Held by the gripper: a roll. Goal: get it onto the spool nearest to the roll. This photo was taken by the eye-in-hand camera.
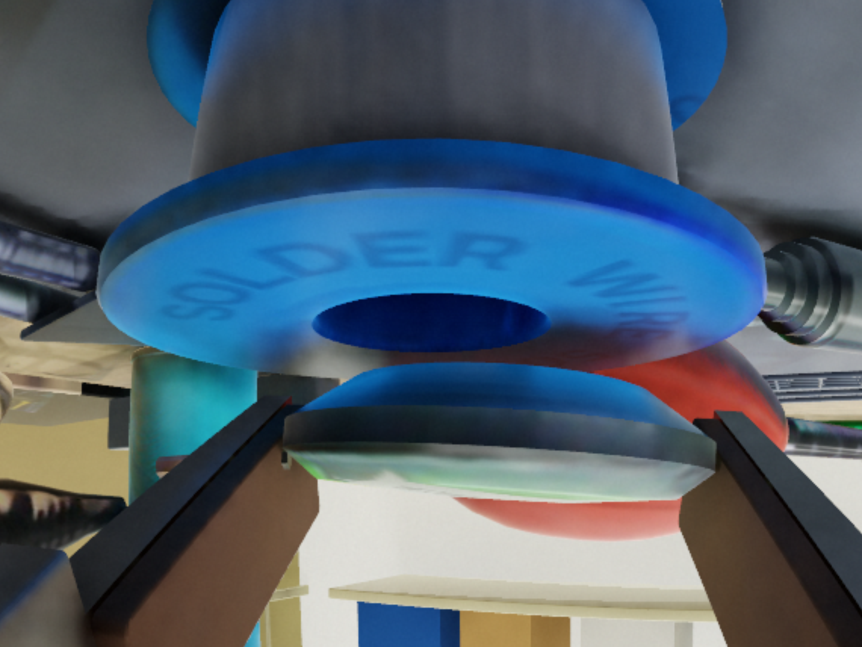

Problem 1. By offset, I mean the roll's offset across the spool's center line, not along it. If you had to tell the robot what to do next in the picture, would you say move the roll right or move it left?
I'd say move it left.

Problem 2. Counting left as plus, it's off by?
-6.9 mm

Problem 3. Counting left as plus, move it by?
6.9 mm

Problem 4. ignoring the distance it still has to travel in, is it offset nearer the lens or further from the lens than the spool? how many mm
further from the lens, 19.0 mm

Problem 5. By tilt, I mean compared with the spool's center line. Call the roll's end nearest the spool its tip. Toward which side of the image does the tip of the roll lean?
Right

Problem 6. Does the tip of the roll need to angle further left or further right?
Further left

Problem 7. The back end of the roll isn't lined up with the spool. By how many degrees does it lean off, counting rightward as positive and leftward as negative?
-4°
